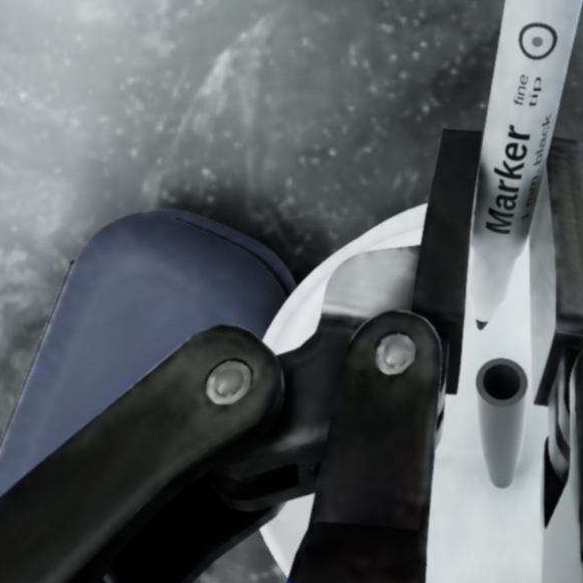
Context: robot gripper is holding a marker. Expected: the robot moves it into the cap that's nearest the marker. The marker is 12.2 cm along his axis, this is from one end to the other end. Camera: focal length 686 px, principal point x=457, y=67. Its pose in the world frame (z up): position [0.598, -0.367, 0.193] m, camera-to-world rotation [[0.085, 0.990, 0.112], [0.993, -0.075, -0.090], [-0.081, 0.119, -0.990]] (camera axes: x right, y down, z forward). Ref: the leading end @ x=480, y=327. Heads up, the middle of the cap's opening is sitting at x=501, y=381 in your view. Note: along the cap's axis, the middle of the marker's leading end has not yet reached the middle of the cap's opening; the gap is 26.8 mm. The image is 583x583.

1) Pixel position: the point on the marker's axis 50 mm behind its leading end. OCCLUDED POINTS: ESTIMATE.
x=507, y=188
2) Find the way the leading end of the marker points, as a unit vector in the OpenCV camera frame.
[-0.07, 0.74, 0.67]
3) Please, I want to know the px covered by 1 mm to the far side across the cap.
3.8
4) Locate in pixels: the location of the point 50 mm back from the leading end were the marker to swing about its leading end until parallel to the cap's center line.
x=475, y=160
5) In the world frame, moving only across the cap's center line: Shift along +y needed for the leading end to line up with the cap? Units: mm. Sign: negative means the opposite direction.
4.8
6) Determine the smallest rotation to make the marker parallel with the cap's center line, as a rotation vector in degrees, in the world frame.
[2, -7, 6]
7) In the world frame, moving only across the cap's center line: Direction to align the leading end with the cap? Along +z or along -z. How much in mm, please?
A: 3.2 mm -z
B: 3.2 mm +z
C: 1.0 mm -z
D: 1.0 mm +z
A
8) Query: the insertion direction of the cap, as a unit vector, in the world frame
[0.88, -0.08, -0.46]
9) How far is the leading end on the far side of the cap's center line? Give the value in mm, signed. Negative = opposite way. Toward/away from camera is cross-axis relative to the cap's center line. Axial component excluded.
-3.4
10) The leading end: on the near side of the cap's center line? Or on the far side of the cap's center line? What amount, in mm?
near side, 3.4 mm
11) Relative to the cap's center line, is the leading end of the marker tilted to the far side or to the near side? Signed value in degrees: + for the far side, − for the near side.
7
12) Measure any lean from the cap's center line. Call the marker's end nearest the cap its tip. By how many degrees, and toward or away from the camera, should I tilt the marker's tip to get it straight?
7 degrees, toward the camera.
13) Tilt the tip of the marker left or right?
Right
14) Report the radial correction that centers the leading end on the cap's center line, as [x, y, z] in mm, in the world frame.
[-1.2, 4.8, -3.2]
